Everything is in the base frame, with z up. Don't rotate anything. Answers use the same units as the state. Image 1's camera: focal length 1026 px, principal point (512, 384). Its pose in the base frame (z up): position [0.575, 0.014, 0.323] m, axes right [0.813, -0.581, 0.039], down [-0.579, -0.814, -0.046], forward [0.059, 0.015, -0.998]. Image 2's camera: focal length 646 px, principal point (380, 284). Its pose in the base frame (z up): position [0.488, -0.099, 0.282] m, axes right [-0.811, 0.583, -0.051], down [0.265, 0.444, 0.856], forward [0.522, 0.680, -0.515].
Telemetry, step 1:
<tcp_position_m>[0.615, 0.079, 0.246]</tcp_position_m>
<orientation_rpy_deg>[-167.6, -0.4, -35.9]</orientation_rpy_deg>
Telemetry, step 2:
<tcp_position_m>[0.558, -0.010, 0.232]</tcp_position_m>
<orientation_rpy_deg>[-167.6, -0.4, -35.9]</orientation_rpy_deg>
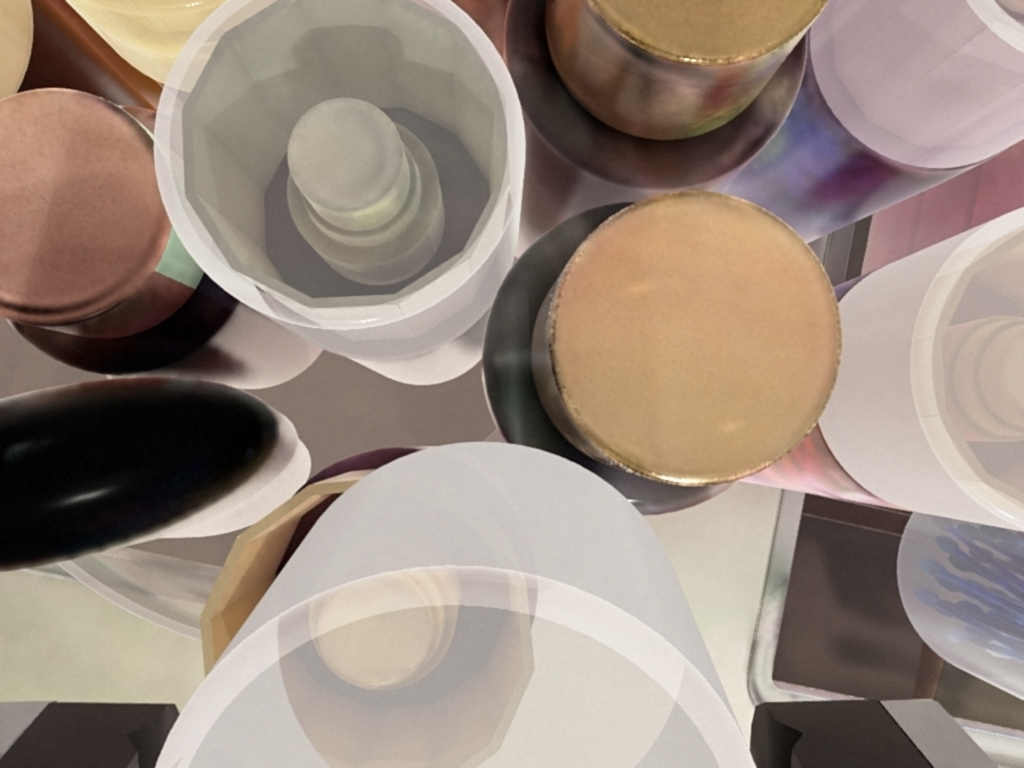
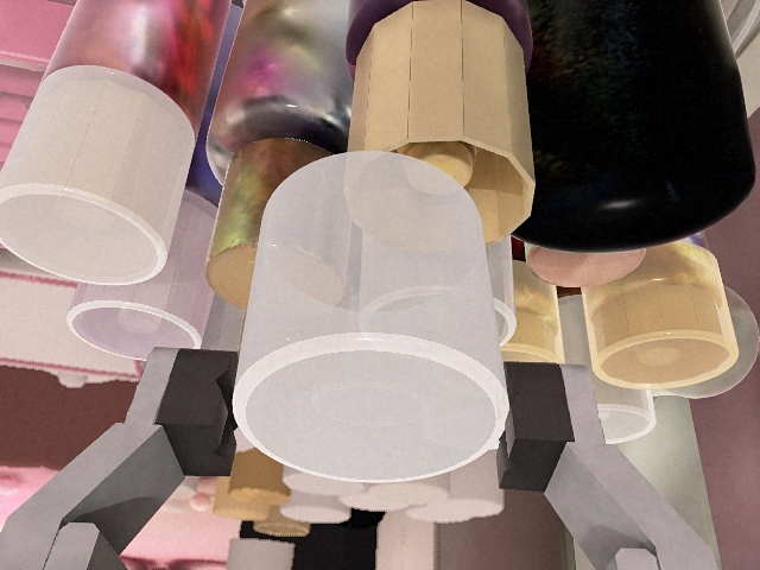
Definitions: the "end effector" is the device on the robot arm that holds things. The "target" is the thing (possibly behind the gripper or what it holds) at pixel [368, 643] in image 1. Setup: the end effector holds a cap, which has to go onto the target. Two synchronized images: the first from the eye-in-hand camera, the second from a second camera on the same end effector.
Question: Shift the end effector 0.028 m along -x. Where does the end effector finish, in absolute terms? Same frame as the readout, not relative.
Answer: [0.530, -0.010, 0.232]
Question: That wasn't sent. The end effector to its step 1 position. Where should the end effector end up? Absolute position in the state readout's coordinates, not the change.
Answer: [0.615, 0.079, 0.246]
